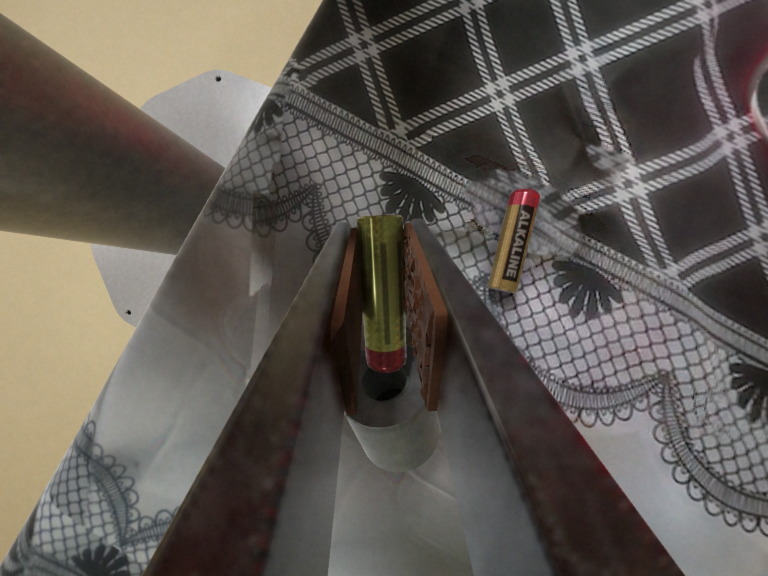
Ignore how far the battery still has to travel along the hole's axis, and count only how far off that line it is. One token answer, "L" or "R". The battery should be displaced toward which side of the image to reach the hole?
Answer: L
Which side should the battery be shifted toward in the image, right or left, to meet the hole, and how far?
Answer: Left, 2 mm
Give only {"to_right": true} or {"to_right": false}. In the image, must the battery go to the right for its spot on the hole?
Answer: {"to_right": false}
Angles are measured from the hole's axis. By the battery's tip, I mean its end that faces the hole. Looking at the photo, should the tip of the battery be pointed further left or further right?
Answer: It should be pointed further right.
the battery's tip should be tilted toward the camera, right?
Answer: no
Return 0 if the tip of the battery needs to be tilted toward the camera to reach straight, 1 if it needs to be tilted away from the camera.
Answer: 1
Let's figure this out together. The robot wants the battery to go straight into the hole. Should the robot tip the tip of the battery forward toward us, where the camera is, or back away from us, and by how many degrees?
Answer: Back away from us, 19 degrees.
